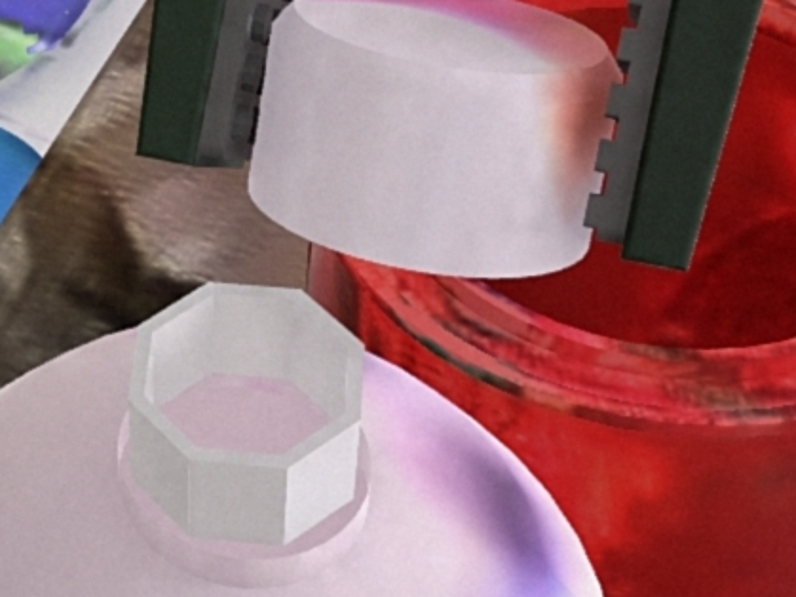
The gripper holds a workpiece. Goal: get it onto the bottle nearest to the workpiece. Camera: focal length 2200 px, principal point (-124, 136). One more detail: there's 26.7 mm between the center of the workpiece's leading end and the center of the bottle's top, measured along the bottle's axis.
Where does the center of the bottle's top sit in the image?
(246, 371)
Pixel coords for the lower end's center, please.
(415, 210)
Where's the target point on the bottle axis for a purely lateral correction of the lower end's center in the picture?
(252, 173)
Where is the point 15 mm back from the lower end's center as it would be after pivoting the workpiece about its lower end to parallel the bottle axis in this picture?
(430, 78)
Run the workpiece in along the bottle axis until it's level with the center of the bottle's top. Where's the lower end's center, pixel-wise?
(393, 409)
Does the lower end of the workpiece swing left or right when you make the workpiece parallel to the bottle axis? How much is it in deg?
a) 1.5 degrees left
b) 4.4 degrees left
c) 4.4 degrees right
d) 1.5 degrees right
c
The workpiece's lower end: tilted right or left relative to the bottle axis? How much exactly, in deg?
Left, 4.4 degrees
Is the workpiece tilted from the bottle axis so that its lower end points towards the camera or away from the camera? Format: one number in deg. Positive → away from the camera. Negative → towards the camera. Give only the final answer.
-27.0
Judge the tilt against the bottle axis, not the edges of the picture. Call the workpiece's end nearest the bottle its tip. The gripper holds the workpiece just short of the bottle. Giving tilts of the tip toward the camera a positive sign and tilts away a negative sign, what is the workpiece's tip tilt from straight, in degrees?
+27.0°
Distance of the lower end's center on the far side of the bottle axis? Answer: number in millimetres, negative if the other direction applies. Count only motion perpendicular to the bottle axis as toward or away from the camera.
-2.8
